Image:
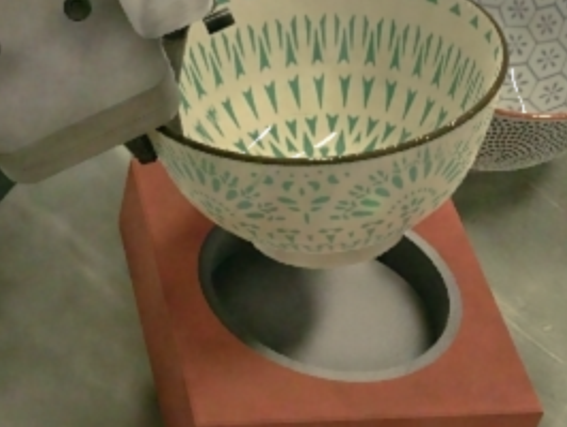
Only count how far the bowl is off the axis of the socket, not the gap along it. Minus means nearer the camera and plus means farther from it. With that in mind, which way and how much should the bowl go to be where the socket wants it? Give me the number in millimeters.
-5.1 mm
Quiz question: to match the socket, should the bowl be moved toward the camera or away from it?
Toward it
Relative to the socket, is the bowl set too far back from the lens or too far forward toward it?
Too far back from the lens, 5.1 mm.
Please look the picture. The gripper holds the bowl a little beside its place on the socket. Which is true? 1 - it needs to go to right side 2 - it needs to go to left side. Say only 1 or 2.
1
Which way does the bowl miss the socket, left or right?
left
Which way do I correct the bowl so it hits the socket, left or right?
right
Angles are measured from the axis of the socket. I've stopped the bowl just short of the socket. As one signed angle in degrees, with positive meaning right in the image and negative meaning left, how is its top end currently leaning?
-16.2°
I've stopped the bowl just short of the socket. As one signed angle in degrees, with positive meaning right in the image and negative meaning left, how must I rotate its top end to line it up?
16.2°
